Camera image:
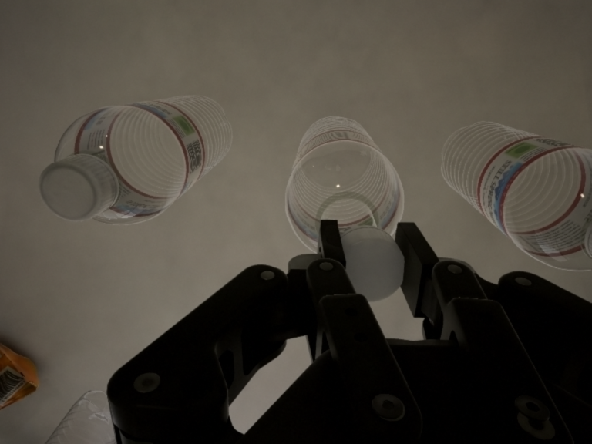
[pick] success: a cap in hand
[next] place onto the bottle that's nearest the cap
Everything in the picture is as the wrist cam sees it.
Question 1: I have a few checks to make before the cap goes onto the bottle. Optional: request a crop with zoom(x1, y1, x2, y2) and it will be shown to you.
zoom(290, 180, 450, 340)
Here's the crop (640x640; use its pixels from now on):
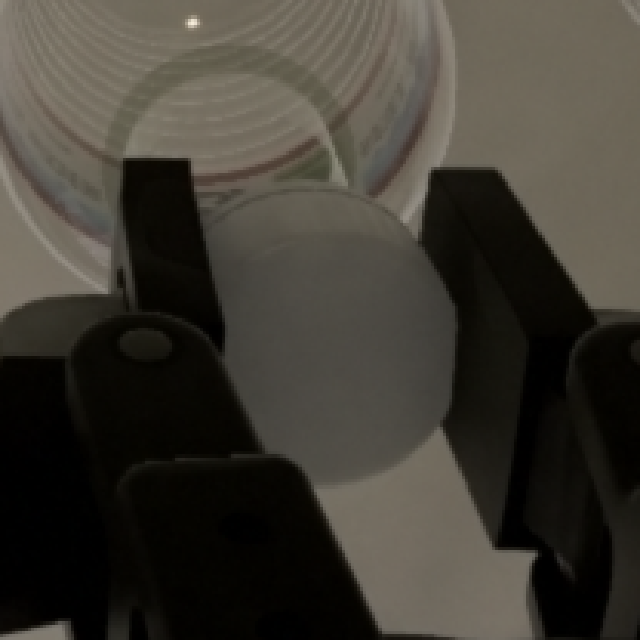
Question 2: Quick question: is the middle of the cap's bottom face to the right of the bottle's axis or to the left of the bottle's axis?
Right
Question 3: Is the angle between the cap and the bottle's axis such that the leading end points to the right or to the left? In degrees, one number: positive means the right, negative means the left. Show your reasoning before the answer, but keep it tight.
Leading end at [297, 307]
10 mm back along its center line: [314, 345]
If it were straight, that would be at [307, 350]
The difference has a component of 7.3 px to the right
At about 10.21 px/mm, that's 7.3 / 10.21 = 0.7 mm
Its rear end leans asin(0.7 / 10) = 4° that way, so its leading end points to the left
=> -4
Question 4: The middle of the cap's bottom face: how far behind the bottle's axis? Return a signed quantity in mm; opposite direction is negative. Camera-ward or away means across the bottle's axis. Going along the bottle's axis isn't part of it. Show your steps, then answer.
Leading end at [297, 307], bottle at [228, 172]
Gap along the axis ≈ 20.5 mm
Pushed straight on, it lands at [279, 232]
Its miss has a component of 69.1 px away from the viewer
Scale that way ≈ 8.03 px/mm
Offset = 69.1 / 8.03 = 8.6 mm
=> +8.6
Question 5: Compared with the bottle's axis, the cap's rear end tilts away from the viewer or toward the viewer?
Toward
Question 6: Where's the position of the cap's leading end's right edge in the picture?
[430, 277]
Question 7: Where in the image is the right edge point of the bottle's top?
[357, 145]
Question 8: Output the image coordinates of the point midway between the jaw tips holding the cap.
[297, 244]
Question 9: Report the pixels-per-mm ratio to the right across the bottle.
8.7
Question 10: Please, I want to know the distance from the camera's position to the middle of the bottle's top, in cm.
18.7 cm
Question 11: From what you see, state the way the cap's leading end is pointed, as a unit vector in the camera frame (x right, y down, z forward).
[0.00, -0.29, 0.96]
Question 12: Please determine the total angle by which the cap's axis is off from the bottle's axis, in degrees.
5°
